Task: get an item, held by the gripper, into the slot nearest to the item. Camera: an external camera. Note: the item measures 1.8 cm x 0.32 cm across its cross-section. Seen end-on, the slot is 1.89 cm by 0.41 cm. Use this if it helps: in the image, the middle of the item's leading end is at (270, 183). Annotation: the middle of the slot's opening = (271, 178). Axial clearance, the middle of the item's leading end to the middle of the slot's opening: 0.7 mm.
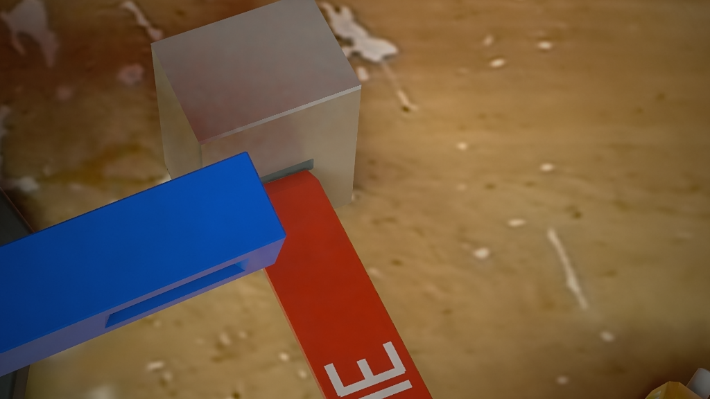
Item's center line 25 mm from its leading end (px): (316, 275)
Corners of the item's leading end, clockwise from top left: (231, 192), (308, 167), (308, 173), (232, 199)
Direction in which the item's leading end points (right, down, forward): [-0.39, -0.73, 0.56]
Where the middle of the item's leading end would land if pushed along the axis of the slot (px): (269, 180)
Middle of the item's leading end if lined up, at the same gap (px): (272, 181)
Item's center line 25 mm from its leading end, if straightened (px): (320, 281)
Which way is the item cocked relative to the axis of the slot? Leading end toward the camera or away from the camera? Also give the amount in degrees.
Away, 7°
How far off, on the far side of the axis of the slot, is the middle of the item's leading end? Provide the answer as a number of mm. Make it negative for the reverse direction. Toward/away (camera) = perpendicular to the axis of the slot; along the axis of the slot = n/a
+0.3
